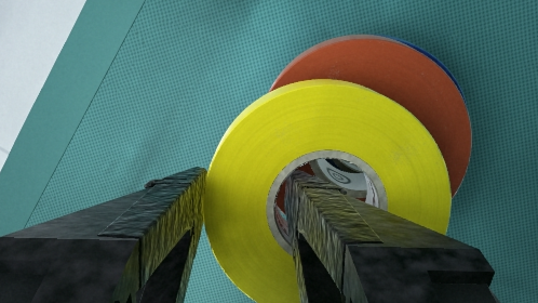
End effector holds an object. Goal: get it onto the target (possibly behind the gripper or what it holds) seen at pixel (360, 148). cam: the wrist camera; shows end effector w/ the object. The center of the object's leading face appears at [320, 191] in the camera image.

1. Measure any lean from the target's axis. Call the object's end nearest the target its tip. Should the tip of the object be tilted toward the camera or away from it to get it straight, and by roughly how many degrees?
Toward the camera, 4°
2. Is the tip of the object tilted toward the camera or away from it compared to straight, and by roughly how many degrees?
Away from the camera, 4°
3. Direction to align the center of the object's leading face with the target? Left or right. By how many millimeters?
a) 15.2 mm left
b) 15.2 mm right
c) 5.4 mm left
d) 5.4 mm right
b
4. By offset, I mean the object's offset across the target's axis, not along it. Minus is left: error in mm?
-15.2 mm
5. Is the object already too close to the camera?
No
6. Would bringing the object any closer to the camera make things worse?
No
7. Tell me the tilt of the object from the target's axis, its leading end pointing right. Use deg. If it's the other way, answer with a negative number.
-6
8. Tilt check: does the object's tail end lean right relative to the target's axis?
Yes
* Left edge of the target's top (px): [254, 159]
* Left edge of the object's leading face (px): [210, 206]
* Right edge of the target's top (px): [473, 135]
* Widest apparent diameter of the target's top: 218 px
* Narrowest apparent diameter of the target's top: 205 px
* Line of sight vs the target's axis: 17°
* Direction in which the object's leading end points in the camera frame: [0.00, -0.21, 0.98]
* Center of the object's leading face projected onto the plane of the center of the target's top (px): [320, 182]
